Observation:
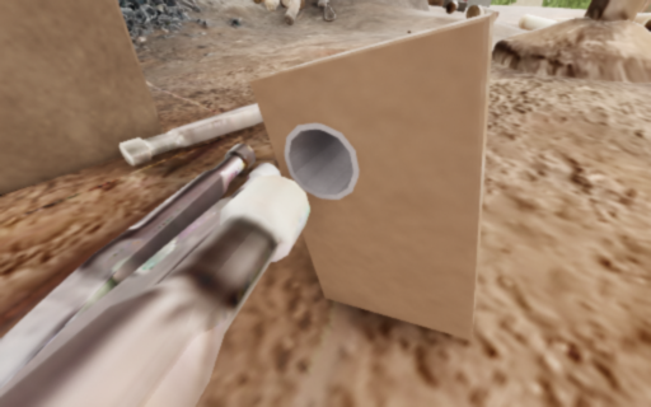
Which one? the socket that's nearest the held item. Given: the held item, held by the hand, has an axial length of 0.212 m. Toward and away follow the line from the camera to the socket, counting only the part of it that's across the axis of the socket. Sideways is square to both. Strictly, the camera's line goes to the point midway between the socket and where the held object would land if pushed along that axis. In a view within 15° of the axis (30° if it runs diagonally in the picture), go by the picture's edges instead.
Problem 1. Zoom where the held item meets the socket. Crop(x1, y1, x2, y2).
crop(10, 7, 410, 407)
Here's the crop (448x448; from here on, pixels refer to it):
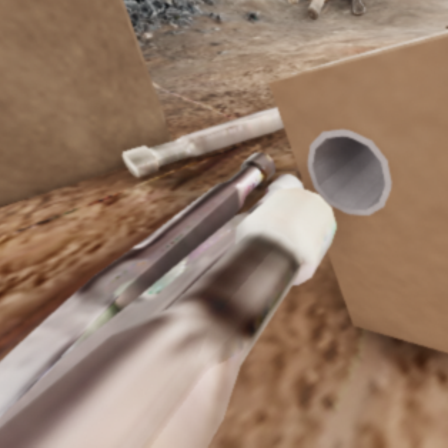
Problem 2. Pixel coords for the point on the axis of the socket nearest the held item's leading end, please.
(322, 197)
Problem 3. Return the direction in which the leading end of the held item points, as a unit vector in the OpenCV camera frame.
[0.26, -0.49, 0.83]
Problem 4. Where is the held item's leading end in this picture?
(303, 217)
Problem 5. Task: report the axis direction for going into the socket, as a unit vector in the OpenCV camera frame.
[0.47, -0.53, 0.71]
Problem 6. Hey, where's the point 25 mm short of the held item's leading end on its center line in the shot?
(253, 278)
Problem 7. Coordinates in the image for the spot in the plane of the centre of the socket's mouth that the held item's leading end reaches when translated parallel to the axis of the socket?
(327, 196)
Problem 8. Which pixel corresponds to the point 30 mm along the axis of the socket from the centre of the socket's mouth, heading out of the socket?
(275, 238)
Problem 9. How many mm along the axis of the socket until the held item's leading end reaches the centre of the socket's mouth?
12.4 mm
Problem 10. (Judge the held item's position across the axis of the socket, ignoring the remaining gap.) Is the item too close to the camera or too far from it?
Too far
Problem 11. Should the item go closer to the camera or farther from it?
Closer
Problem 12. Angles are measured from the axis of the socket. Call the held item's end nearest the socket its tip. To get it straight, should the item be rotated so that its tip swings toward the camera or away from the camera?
Toward the camera
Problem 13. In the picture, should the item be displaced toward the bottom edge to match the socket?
No
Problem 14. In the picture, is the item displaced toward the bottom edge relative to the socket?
Yes
